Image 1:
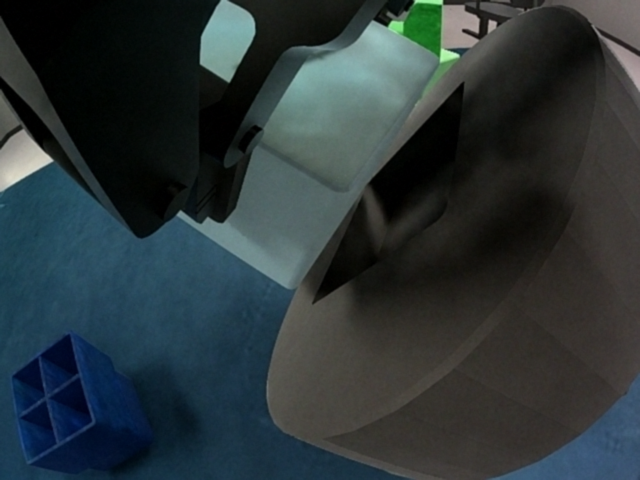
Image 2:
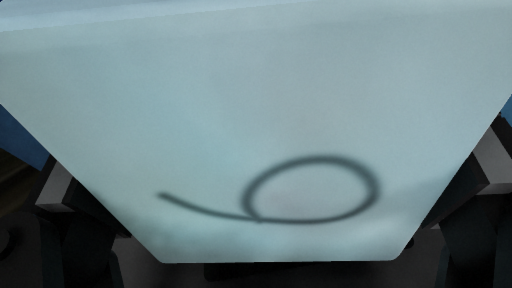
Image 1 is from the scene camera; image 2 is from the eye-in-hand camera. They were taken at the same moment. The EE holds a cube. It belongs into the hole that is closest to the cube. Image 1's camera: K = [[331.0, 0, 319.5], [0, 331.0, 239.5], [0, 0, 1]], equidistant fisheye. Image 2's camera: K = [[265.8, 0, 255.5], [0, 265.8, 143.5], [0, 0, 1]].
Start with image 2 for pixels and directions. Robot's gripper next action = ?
Tilt the cube's tail end 7 degrees left and 8 degrees towards the camera, pivoting on its leading end. Turn it 7 degrees counterclockwise, as seen from its tail end. Move the cube 5.5 mm right and 2.8 mm away from the camera. Then slide it straight in.
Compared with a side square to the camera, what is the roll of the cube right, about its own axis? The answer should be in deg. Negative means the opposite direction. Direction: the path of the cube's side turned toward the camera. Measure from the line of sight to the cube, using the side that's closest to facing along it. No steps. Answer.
-2
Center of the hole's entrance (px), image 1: (390, 192)
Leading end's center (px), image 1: (366, 180)
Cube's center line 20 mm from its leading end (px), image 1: (315, 148)
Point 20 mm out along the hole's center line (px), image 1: (343, 159)
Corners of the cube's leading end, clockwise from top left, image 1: (444, 58), (372, 175), (294, 293), (350, 193)
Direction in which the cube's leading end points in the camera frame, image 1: [0.84, 0.55, -0.04]
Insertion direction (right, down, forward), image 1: [0.84, 0.53, 0.14]
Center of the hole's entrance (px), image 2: (286, 171)
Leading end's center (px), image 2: (271, 168)
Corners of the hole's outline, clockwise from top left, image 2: (202, 123), (345, 92), (417, 247), (203, 283)
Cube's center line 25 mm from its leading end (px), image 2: (267, 119)
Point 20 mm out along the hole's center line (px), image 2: (281, 145)
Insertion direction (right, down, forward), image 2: [0.19, 0.56, 0.80]
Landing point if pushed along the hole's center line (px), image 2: (274, 180)
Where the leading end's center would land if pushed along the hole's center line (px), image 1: (391, 197)
